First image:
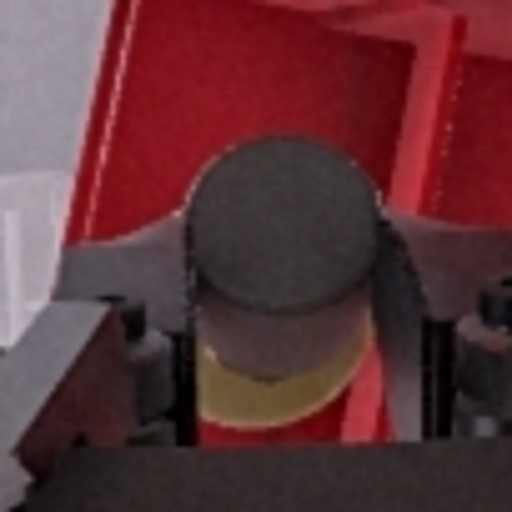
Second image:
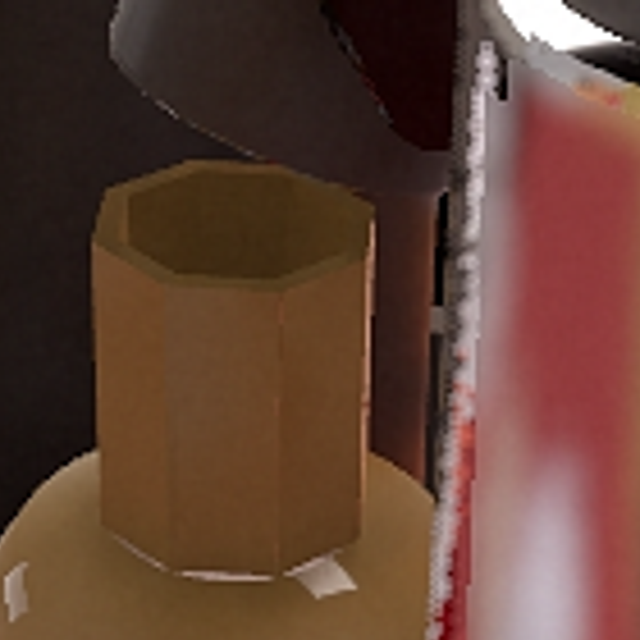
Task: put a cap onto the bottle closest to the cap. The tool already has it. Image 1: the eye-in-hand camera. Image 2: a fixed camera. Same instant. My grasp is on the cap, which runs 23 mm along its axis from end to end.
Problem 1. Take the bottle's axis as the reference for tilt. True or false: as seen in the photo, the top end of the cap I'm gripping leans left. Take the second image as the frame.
False
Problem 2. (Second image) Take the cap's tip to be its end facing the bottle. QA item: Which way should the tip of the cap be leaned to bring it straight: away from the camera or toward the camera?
The tip should be leaned 9° away from the camera.
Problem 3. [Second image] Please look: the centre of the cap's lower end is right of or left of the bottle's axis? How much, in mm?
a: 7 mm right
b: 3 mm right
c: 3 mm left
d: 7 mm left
b
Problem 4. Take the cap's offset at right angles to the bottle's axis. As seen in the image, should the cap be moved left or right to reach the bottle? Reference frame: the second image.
Left
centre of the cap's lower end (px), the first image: [277, 294]
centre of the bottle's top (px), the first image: [268, 315]
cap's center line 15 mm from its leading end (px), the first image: [281, 248]
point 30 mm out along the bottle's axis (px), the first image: [290, 325]
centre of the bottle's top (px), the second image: [233, 223]
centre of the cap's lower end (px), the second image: [281, 119]
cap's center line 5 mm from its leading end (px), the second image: [312, 39]
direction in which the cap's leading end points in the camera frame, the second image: [-0.38, 0.82, 0.43]
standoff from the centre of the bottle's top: 7 mm
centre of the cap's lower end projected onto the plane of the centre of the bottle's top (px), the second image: [280, 222]
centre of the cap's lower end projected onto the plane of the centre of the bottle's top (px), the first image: [273, 292]
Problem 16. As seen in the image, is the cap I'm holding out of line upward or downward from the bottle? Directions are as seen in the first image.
upward
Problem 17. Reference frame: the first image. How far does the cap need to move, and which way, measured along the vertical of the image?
3 mm toward the bottom
